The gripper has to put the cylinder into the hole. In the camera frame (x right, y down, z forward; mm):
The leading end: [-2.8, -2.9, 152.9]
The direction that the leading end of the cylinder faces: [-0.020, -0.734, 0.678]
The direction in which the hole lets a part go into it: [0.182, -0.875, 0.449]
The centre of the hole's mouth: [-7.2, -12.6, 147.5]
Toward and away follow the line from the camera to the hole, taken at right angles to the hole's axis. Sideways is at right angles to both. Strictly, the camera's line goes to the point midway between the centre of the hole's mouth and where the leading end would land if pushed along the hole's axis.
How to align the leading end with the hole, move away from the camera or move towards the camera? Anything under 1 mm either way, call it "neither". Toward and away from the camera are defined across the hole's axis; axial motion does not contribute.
Towards

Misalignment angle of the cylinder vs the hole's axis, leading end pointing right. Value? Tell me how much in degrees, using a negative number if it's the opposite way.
-8.9

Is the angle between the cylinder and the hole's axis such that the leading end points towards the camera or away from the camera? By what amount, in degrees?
Away, 17.2 deg

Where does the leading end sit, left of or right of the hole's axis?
Right
